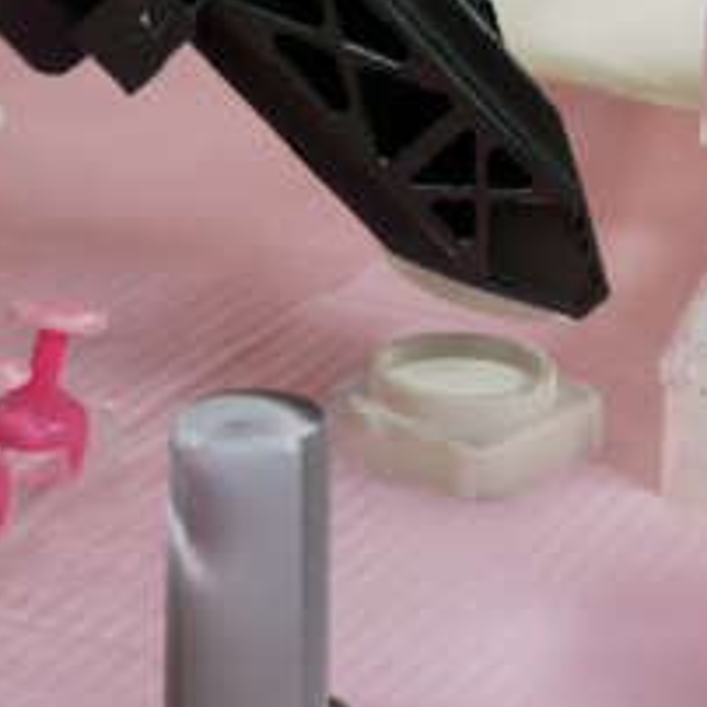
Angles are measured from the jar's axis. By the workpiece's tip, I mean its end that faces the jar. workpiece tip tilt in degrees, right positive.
-13

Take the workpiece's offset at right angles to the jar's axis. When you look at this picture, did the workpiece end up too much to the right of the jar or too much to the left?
right

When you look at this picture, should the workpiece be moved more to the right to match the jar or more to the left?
left

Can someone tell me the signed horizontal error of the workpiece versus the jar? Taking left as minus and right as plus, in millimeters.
+2.2 mm

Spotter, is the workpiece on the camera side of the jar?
No

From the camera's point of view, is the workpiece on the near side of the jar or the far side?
The far side.

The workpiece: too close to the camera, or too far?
Too far
